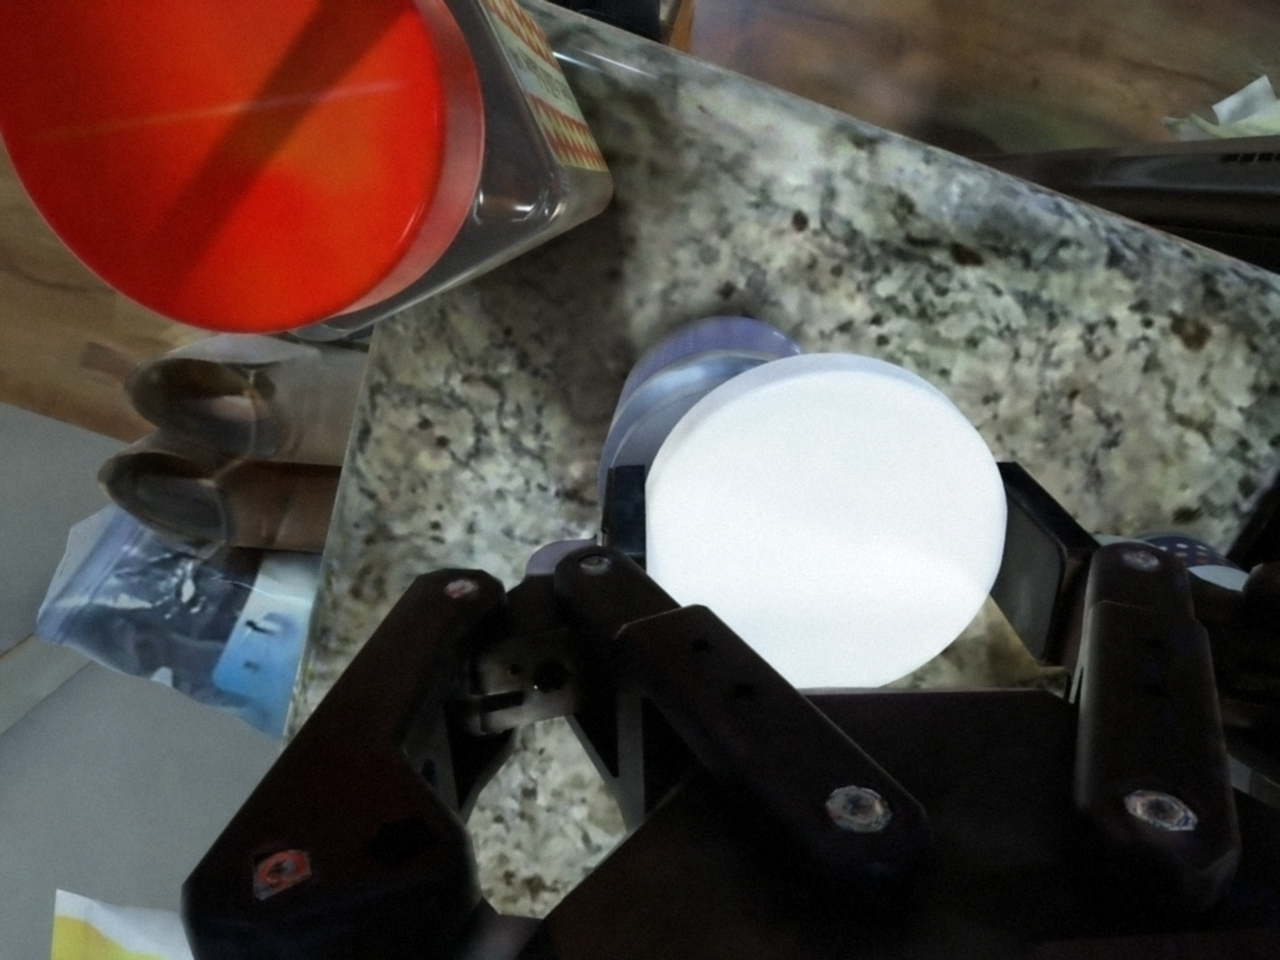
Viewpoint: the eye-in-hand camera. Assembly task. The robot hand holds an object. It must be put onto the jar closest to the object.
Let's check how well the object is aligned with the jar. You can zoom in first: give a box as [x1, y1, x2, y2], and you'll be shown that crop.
[540, 220, 1280, 960]
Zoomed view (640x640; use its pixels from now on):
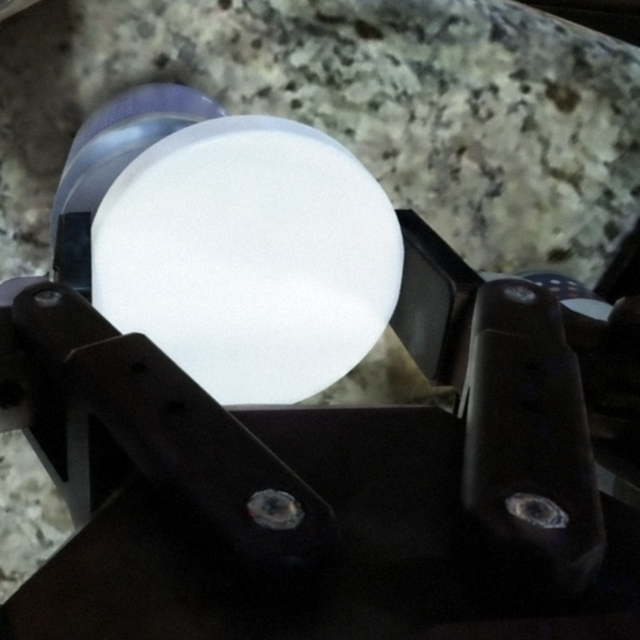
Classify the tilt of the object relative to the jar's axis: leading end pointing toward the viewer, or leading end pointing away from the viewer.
Toward
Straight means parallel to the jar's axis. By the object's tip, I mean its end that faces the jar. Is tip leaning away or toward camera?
toward
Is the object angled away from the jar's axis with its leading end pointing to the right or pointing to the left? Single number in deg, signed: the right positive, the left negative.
-1.1
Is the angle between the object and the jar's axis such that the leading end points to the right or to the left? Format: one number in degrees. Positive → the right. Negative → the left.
-1.1
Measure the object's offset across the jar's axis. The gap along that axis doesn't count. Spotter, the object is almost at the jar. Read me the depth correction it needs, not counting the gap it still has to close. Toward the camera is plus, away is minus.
-5.1 mm
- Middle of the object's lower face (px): [235, 261]
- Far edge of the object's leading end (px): [263, 384]
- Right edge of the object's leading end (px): [387, 224]
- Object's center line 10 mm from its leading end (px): [243, 282]
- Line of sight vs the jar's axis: 22.5°
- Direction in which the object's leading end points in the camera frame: [0.02, -0.38, 0.93]
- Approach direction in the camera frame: [0.05, -0.34, 0.94]
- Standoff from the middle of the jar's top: 25.6 mm
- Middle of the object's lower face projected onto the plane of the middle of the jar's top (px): [221, 222]
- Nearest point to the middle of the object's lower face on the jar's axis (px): [172, 297]
